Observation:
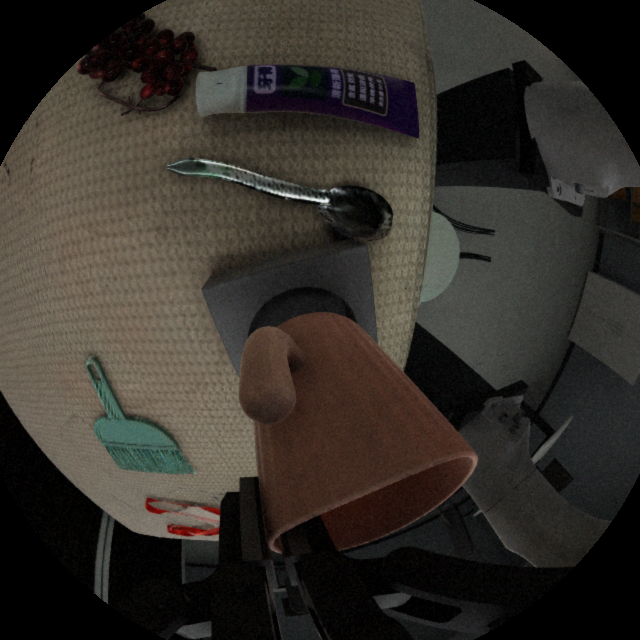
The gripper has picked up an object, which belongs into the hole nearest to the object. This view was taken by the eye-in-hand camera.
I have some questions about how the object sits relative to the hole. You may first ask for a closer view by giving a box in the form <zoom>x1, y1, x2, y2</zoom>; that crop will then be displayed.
<zoom>150, 290, 490, 630</zoom>
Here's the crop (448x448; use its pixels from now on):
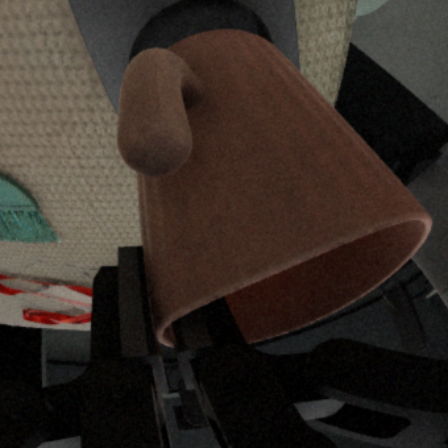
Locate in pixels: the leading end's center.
(216, 101)
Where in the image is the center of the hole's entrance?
(204, 68)
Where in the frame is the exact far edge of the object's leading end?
(235, 151)
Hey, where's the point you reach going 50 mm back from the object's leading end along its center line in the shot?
(251, 184)
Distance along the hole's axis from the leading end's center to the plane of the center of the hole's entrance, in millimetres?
23.8 mm
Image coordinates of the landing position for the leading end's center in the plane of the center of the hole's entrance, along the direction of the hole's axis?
(206, 75)
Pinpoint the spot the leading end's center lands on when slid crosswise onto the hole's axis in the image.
(213, 94)
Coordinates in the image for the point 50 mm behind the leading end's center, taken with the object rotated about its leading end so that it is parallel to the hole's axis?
(247, 184)
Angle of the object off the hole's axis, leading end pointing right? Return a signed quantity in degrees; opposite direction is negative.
-1.2
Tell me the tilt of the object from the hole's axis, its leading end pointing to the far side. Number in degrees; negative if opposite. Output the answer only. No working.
-0.8
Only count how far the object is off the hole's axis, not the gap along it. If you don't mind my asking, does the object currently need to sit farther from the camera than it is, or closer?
closer
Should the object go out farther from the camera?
No
